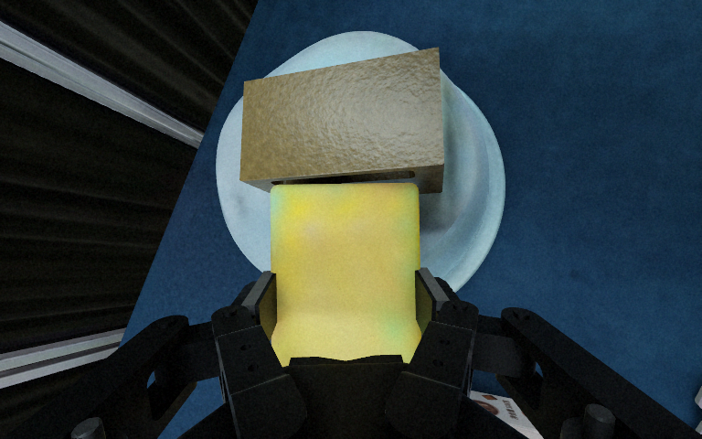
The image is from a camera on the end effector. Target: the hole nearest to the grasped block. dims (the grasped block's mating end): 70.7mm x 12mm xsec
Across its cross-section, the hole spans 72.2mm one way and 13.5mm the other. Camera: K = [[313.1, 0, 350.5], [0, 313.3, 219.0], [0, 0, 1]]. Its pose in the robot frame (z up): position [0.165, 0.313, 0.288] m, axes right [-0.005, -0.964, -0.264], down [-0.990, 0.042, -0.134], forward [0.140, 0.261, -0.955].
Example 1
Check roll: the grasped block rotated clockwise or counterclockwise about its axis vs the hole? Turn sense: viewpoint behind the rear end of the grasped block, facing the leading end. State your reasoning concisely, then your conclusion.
Across its leading end, its midline runs from (274, 184) to (415, 183)
Matched to the hole, that would run from (281, 186) to (416, 180)
So it's rolled about 16° clockwise
Answer: clockwise

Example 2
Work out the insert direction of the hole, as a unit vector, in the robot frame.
[1.00, 0.00, 0.00]

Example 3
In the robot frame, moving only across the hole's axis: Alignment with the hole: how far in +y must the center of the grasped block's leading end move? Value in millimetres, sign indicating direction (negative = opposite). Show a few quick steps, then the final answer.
Move right ≈ -2.1 mm, along [0.00, -0.96, -0.29]
Move away from the camera ≈ 3.4 mm, along [0.00, 0.29, -0.96]
y: -2.1 × -0.96 + 3.4 × 0.29 = 3.0 mm
Answer: 3.0

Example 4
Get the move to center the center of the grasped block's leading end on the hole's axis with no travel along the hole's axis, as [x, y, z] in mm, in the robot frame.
[0.0, 3.0, -2.6]

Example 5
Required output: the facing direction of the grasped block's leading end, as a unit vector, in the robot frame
[0.99, -0.03, 0.13]

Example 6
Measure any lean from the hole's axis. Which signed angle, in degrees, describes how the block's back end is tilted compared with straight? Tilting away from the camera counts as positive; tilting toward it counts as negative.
+8°

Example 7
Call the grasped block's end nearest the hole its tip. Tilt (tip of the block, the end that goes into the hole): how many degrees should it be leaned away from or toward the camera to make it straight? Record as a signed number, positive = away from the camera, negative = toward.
8°

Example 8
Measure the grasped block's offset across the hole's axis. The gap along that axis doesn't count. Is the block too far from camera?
No

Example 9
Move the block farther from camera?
Yes

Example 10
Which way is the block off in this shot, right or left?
It's off to the right.

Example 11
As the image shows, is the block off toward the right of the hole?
Yes

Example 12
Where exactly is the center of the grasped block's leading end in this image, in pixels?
(344, 184)

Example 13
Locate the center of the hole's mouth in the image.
(340, 179)

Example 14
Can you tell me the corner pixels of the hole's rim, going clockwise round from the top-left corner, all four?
(268, 181), (413, 169), (415, 177), (281, 187)

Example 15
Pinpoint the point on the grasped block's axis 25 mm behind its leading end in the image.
(345, 235)

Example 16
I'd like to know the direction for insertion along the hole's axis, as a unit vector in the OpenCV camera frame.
[-0.01, -0.99, 0.14]

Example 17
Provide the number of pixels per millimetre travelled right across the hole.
2.0

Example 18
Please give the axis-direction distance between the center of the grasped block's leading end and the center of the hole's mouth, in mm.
3.0

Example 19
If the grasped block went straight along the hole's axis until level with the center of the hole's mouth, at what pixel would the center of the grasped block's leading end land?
(344, 177)
